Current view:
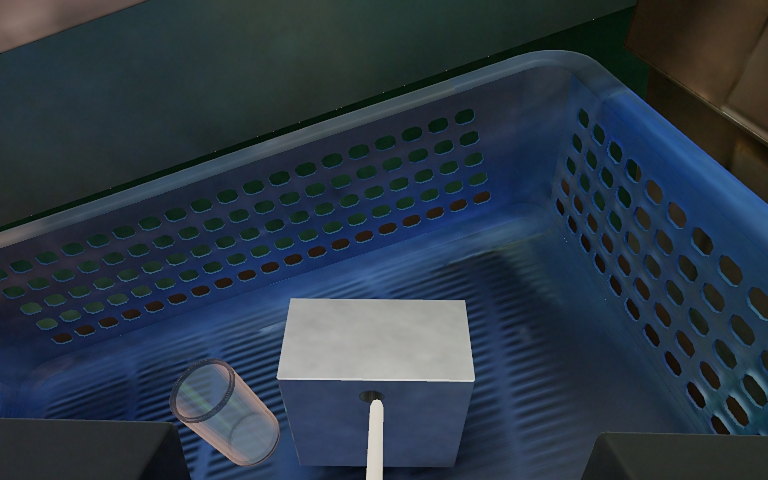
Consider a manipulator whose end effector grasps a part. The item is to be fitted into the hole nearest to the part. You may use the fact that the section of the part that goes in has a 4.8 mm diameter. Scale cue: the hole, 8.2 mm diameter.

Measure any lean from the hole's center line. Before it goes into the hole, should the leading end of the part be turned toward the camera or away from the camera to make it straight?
toward

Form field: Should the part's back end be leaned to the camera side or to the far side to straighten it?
The back end should be leaned 6° to the far side.

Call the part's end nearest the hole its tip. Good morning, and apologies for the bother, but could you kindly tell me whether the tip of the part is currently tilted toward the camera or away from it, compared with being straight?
Away

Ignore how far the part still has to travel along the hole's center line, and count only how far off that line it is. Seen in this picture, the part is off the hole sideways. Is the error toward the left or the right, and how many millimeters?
Toward the right, 2 mm

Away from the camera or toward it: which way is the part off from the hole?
toward

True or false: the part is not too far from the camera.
True
